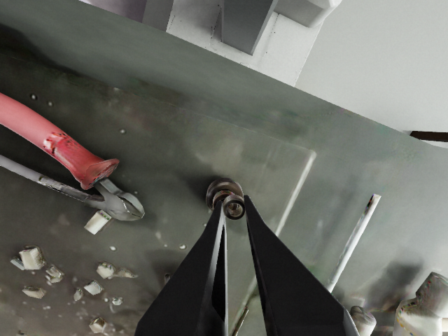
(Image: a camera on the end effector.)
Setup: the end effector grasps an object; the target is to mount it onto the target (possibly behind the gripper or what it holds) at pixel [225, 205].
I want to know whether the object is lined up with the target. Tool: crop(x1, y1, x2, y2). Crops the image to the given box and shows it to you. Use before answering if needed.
crop(200, 140, 300, 240)
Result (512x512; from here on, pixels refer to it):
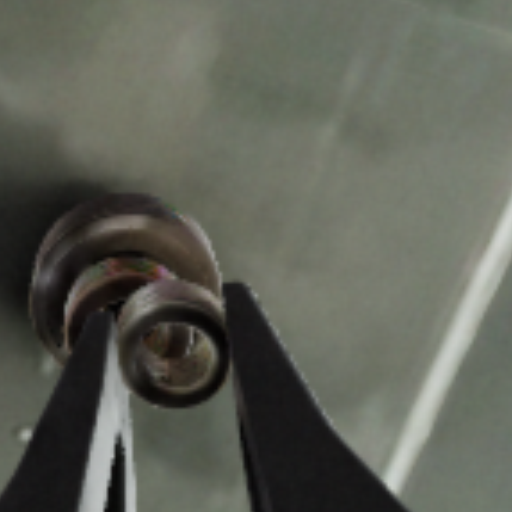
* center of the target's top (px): (128, 336)
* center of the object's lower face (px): (173, 328)
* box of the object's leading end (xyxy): [117, 276, 229, 378]
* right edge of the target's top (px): (193, 329)
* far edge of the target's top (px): (134, 393)
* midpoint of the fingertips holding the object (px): (171, 324)
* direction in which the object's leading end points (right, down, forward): [0.05, -0.26, 0.96]
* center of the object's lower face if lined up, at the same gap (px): (129, 343)
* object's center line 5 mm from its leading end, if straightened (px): (175, 345)
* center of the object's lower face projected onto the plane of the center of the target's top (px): (172, 321)
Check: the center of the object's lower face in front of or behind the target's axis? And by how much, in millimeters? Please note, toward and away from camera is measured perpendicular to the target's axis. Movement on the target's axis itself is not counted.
1.7 mm in front
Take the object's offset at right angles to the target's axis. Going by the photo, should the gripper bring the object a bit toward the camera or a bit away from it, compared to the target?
A bit away from the camera, 1.7 mm.
